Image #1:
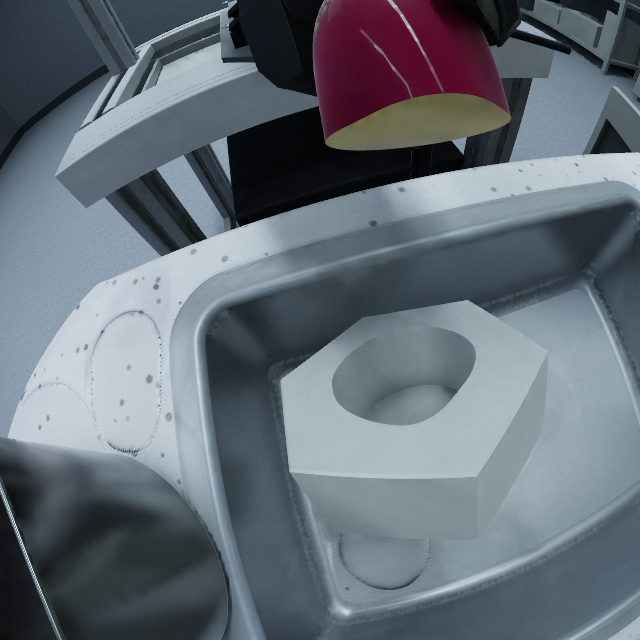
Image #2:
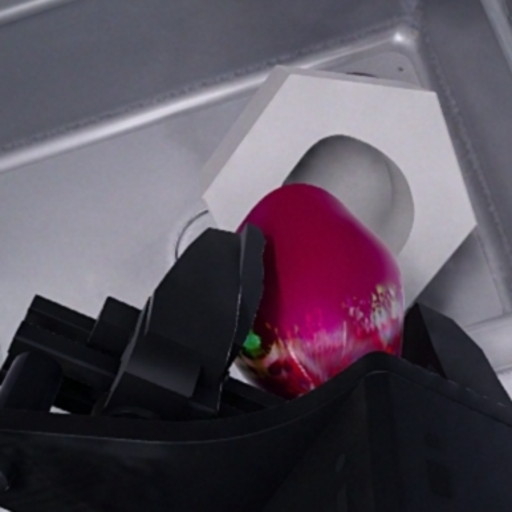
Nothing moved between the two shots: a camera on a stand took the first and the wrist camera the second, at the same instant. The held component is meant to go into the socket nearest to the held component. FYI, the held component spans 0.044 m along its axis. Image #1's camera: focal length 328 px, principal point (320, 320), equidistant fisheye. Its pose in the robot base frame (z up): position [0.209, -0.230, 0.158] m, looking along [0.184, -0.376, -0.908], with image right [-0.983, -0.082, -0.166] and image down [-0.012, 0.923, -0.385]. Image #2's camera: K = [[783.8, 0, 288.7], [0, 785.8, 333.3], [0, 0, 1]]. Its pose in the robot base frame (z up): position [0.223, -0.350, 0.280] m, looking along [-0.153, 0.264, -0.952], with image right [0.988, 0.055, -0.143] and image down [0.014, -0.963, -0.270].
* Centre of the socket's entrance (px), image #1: (401, 368)
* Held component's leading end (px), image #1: (417, 127)
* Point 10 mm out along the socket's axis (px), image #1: (392, 340)
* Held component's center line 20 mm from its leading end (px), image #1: (397, 49)
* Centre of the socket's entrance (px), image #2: (344, 211)
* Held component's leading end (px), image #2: (308, 274)
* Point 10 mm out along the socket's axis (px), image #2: (351, 220)
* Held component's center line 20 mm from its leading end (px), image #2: (310, 322)
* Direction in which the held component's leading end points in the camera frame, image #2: [0.00, -0.54, 0.84]
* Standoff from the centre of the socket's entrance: 59.9 mm
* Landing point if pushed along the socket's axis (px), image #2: (275, 208)
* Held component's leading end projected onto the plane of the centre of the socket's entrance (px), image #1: (472, 357)

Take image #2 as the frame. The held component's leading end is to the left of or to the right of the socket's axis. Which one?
Left

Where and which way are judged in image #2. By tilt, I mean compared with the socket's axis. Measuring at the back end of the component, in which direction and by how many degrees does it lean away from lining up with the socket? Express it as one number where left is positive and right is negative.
+8°

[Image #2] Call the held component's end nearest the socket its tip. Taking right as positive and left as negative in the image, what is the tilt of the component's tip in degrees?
8°

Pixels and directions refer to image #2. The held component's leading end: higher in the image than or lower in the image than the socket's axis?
Higher

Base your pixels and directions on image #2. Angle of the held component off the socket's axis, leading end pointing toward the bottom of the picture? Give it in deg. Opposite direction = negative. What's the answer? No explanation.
-10

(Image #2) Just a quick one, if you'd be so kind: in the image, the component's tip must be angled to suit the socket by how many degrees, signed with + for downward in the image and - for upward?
+10°
